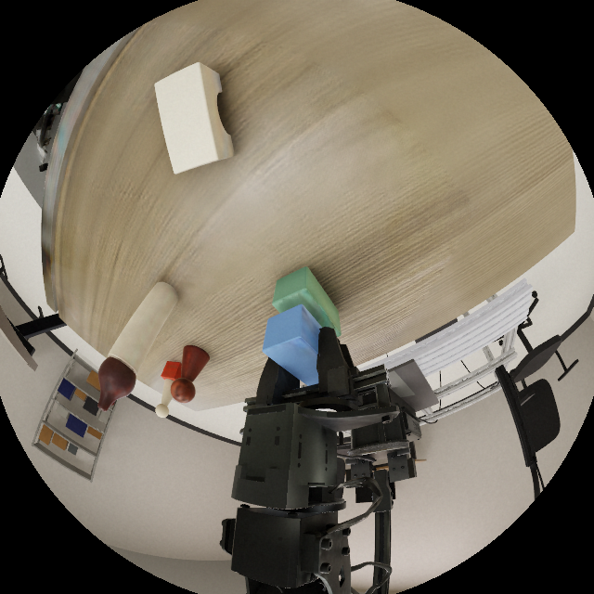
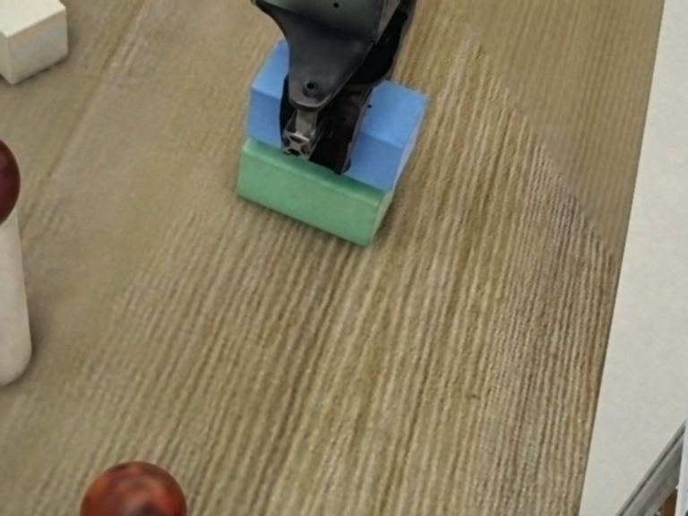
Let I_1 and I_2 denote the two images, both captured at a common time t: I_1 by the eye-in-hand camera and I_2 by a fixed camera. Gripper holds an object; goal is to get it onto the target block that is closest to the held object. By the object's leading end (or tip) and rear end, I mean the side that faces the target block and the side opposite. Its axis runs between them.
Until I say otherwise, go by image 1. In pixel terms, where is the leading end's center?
[307, 335]
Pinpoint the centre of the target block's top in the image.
[309, 321]
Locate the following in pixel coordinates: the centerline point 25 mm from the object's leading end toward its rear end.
[307, 364]
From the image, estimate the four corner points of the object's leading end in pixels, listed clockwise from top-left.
[267, 318], [302, 302], [342, 349], [311, 360]
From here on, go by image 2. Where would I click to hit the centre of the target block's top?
[322, 150]
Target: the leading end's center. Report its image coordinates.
[330, 139]
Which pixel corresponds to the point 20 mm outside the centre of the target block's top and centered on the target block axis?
[329, 116]
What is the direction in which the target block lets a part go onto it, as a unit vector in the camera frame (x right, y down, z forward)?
[-0.14, 0.58, 0.81]
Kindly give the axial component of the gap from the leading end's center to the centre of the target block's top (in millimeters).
11 mm
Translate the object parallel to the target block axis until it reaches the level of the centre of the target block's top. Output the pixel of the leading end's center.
[326, 157]
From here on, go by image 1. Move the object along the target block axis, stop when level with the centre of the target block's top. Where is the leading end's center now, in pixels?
[307, 324]
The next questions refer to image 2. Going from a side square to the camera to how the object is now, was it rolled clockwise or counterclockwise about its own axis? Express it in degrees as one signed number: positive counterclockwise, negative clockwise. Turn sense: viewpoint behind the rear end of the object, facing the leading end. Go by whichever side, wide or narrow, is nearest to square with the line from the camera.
-13
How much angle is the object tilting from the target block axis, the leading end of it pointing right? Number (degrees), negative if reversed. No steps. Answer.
0
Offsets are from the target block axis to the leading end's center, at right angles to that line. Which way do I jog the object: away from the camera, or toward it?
away
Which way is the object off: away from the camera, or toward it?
toward
